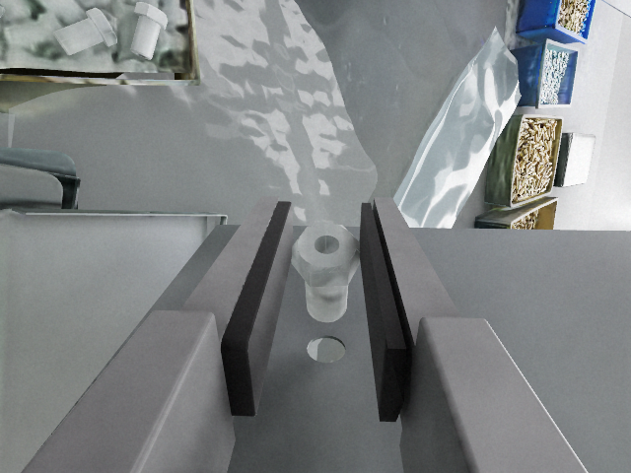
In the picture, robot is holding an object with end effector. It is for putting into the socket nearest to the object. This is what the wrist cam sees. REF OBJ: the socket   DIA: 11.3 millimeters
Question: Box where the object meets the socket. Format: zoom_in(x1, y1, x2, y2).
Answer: zoom_in(250, 170, 490, 410)
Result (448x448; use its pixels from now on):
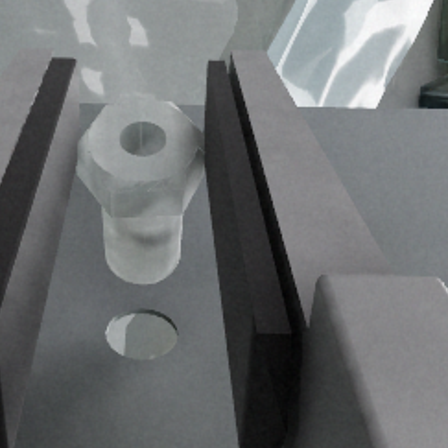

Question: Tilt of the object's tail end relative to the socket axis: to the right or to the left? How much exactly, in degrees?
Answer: 0.1° left

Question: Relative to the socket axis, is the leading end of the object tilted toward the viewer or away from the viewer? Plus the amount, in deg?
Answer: 20.7° away

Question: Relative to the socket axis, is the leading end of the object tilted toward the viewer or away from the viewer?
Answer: away

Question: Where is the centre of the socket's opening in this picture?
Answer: (141, 333)

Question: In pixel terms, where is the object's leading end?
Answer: (142, 254)

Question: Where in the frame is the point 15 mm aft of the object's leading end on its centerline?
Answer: (142, 190)

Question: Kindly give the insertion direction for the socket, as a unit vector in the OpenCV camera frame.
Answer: [0.01, 0.91, 0.42]

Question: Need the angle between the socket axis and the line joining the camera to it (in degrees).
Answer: 47.5

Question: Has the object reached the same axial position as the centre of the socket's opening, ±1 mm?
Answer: no

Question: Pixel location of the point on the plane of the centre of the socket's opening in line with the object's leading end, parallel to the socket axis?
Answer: (142, 334)

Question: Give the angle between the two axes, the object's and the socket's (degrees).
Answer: 20.7
